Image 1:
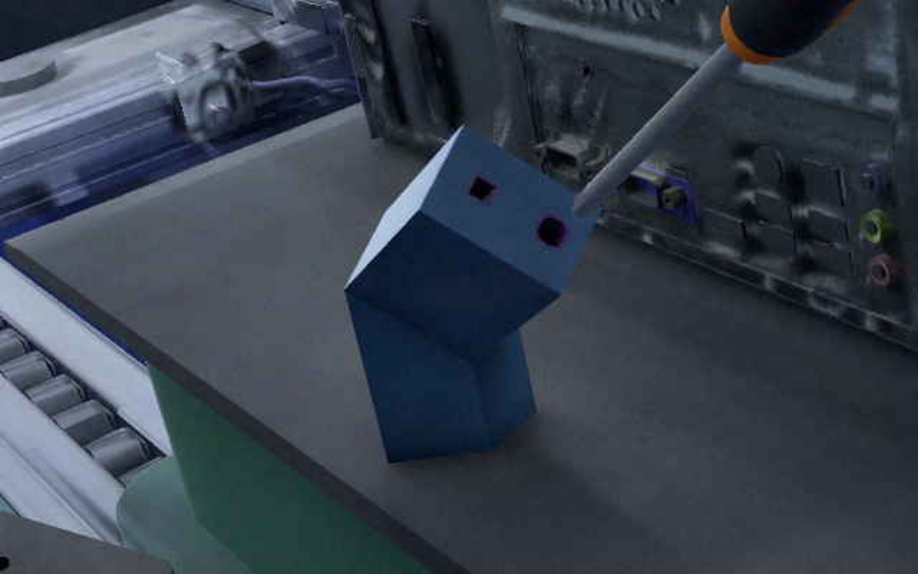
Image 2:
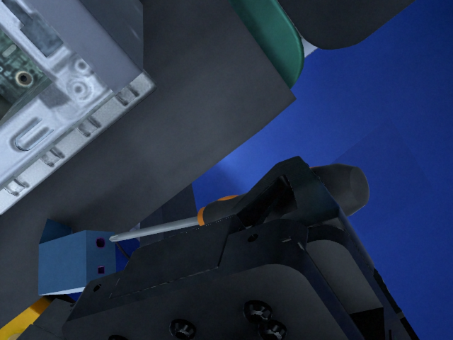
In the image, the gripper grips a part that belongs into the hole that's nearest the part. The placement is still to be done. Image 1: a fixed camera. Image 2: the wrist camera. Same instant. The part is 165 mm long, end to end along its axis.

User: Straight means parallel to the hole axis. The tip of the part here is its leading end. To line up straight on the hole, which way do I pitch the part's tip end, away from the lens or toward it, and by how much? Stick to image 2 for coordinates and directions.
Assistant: Toward the lens, 2°
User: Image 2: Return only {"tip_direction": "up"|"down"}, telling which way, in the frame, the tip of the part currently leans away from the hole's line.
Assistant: {"tip_direction": "up"}
